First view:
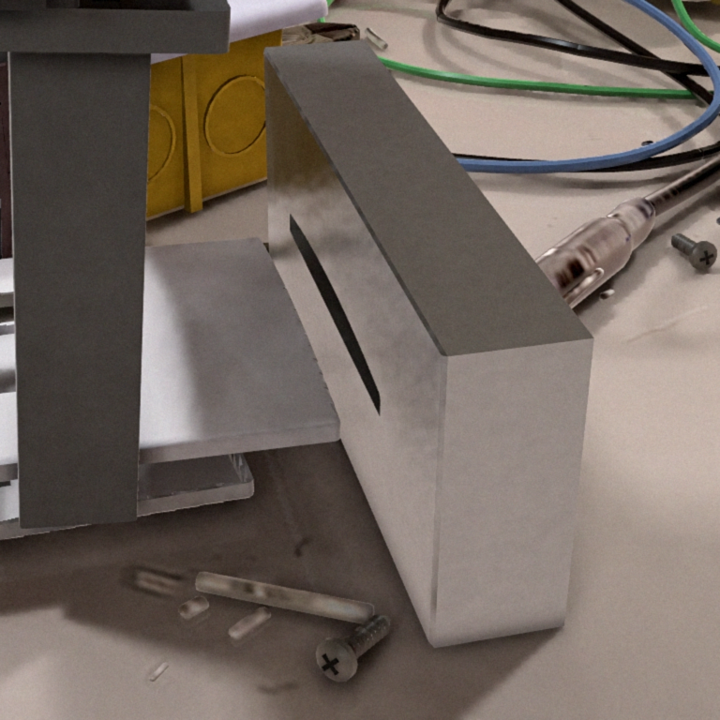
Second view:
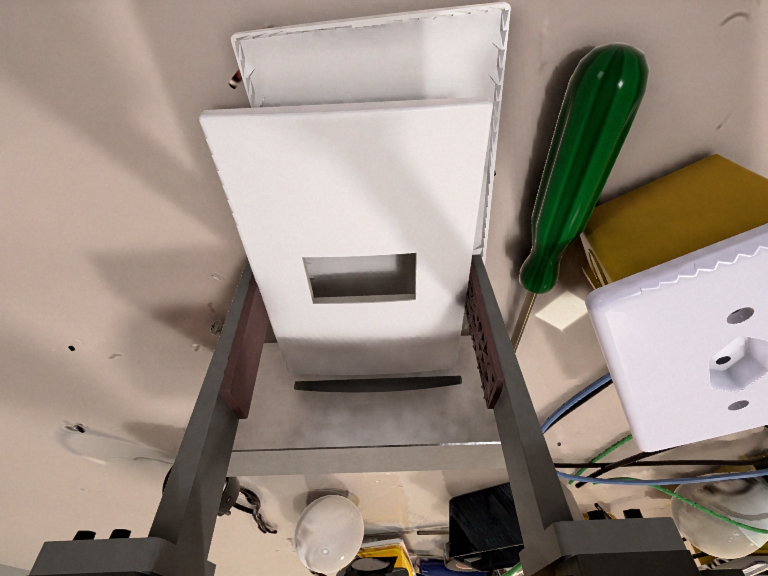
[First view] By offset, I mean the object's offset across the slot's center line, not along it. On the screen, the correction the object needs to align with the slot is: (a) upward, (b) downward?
(a) upward
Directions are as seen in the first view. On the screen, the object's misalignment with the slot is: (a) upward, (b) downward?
(b) downward
